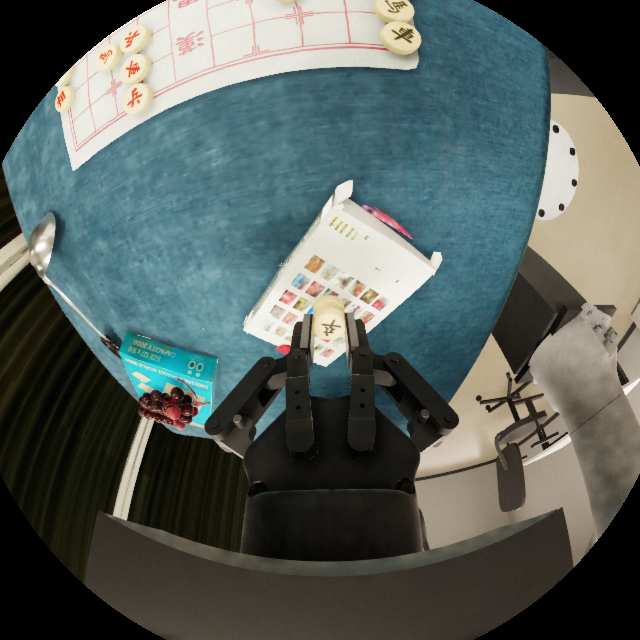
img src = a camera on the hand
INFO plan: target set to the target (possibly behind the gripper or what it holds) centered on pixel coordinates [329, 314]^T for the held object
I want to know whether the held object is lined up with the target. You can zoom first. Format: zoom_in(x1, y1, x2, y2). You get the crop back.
zoom_in(280, 260, 380, 360)
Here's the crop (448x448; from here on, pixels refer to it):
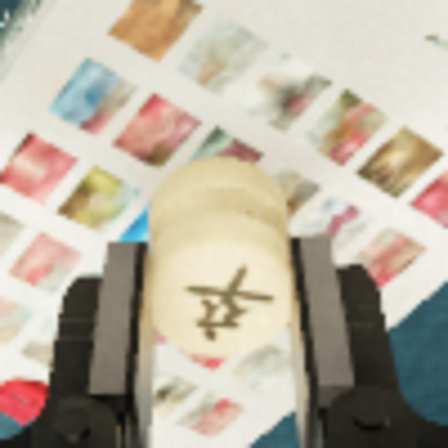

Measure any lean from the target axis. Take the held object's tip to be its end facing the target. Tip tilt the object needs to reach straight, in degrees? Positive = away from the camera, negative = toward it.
-5°

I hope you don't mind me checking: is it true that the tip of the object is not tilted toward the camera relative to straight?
Yes
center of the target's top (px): (219, 242)
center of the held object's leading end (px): (219, 268)
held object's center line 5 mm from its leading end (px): (220, 285)
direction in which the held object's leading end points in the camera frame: [0.02, -0.60, 0.80]
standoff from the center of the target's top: 7 mm
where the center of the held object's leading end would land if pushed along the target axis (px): (219, 240)
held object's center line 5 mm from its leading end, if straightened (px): (220, 287)
